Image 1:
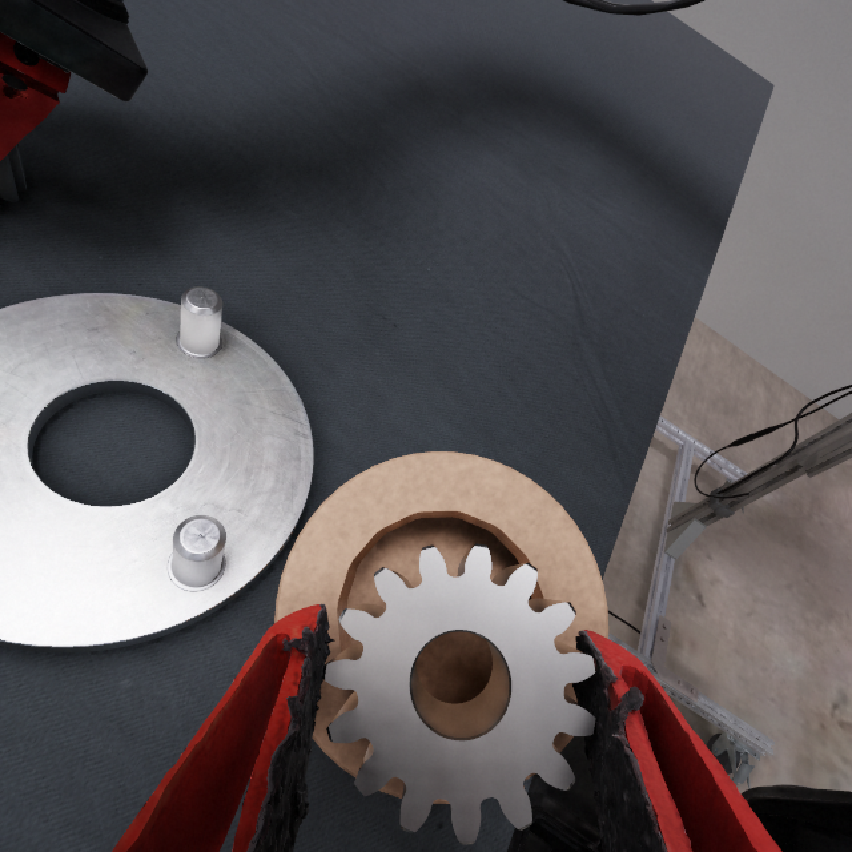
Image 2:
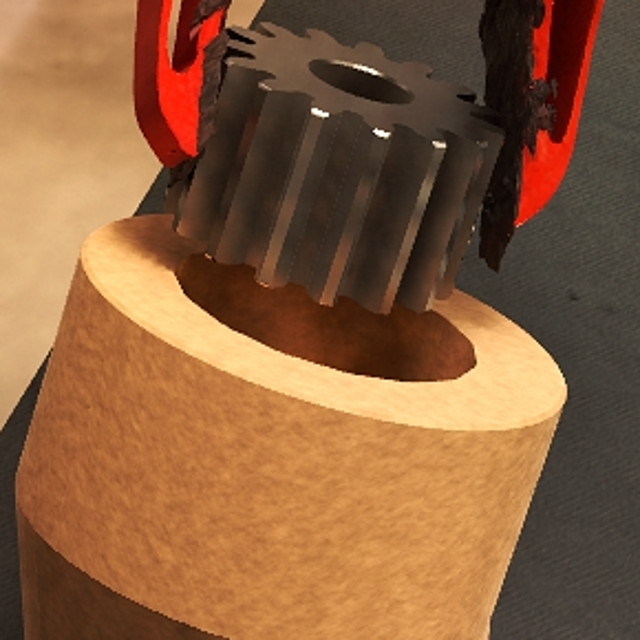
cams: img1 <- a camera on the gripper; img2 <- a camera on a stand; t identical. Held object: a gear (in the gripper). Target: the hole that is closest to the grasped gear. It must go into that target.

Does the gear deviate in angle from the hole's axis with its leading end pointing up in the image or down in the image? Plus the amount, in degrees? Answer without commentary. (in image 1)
1° down
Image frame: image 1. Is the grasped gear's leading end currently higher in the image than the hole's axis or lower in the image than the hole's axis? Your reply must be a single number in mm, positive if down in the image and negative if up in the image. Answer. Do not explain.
8
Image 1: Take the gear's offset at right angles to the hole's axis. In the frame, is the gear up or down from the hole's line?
It's down from the line in the frame.
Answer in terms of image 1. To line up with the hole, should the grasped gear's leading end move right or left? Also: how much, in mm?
2 mm left
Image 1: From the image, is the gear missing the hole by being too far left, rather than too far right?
No
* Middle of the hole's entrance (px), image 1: x=441, y=615
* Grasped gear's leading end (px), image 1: x=454, y=661
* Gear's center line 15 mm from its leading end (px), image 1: x=457, y=673
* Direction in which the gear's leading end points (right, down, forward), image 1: [0.01, 0.27, 0.96]
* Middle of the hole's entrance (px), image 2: x=326, y=313
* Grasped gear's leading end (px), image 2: x=306, y=248
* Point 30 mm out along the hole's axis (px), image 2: x=389, y=114
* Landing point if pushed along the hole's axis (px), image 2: x=294, y=288
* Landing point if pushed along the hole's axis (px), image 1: x=452, y=656
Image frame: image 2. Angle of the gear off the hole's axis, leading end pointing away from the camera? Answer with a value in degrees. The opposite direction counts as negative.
1
